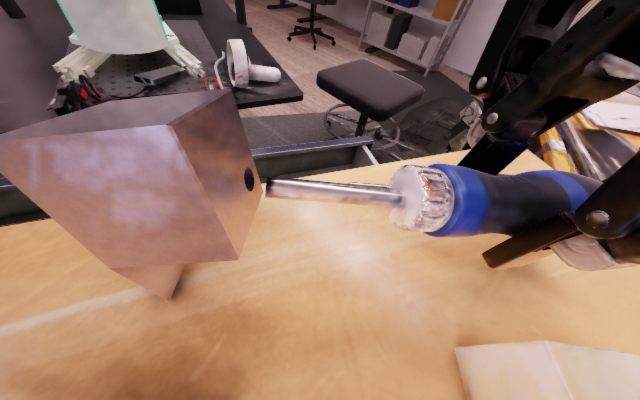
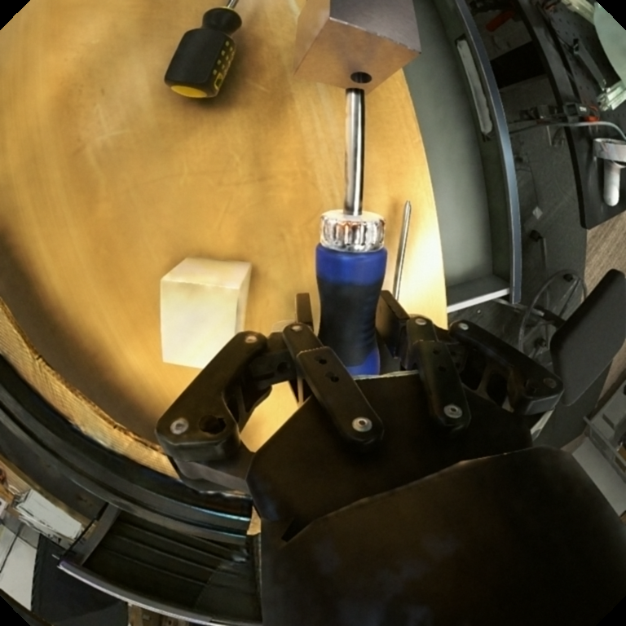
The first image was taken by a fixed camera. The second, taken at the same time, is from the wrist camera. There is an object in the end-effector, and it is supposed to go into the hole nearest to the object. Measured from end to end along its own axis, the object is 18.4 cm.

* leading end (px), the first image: (265, 187)
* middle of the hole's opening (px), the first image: (249, 179)
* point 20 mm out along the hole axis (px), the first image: (304, 174)
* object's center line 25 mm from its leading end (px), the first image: (331, 192)
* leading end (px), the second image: (354, 89)
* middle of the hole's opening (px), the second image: (361, 77)
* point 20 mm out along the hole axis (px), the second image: (361, 115)
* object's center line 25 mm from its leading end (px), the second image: (354, 144)
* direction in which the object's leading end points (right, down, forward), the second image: [0.00, -0.87, -0.49]
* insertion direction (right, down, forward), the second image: [0.04, -0.98, -0.19]
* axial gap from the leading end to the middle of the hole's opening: 5.6 mm
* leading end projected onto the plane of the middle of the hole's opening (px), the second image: (354, 80)
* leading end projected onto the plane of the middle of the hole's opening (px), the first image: (250, 188)
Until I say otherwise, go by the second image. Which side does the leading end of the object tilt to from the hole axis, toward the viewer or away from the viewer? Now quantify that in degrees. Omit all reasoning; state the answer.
19° toward
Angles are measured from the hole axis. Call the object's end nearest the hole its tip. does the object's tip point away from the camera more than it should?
no
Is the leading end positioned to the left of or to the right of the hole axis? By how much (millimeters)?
2.6 mm left
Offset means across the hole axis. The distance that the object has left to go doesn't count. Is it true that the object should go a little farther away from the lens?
No
